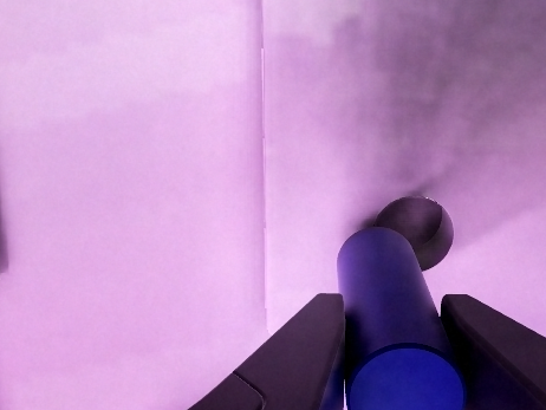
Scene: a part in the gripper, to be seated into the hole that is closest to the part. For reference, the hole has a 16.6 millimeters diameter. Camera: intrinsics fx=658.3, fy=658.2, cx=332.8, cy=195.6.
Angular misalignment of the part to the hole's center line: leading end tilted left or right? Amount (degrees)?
0°
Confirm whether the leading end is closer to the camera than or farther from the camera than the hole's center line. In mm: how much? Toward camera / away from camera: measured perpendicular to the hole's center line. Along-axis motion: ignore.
2.3 mm farther
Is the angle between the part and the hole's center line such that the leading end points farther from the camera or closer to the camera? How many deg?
0°
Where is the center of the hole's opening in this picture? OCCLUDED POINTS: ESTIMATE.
(413, 235)
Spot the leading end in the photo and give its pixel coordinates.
(376, 263)
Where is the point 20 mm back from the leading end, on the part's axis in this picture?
(384, 305)
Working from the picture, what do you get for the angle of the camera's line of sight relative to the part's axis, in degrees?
22
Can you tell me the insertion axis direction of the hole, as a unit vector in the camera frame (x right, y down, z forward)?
[-0.01, -0.28, 0.96]
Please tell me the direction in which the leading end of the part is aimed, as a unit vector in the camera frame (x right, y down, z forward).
[-0.01, -0.27, 0.96]
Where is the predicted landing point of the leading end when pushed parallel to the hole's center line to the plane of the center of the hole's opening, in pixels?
(374, 256)
